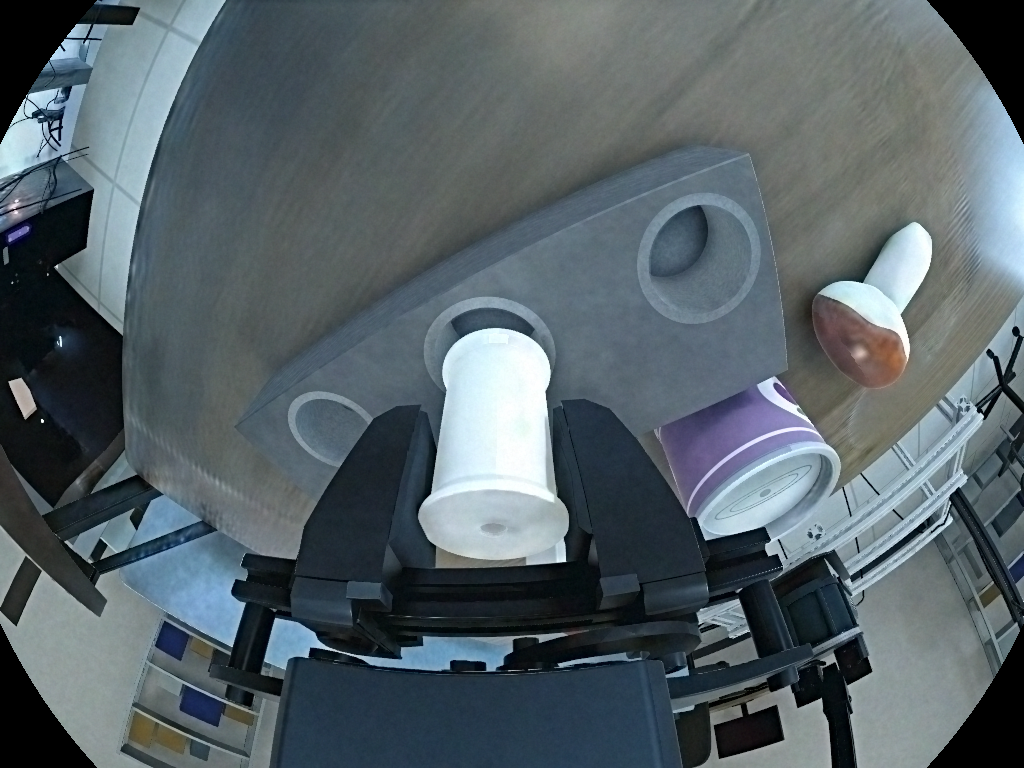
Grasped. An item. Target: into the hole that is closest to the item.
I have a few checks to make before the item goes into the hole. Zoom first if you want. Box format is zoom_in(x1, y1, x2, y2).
zoom_in(330, 230, 650, 550)
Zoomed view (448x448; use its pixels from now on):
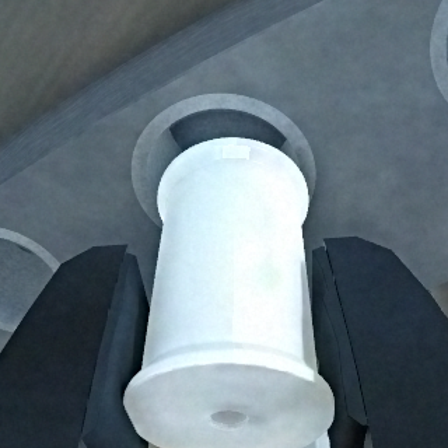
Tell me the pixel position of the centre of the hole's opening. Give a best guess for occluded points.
(222,179)
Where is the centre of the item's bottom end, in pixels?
(233,200)
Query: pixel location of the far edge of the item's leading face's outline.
(227,253)
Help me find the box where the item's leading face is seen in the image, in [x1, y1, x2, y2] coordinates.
[158, 136, 307, 253]
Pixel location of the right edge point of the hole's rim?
(299,185)
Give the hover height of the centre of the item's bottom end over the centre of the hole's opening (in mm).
3.0
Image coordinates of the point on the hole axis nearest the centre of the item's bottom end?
(221,187)
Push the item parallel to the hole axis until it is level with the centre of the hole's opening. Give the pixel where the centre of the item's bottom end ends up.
(233,191)
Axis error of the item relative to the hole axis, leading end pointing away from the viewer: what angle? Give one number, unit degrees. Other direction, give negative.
-5
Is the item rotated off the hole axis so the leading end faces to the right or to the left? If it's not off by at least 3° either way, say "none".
none
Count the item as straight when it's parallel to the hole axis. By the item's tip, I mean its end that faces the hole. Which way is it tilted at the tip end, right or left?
left
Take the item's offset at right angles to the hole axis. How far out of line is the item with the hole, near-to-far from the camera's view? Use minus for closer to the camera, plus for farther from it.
+2.8 mm
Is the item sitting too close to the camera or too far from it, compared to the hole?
Too far
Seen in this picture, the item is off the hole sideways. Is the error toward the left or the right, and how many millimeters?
Toward the right, 2.4 mm
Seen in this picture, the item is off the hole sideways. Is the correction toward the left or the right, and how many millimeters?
Toward the left, 2.4 mm
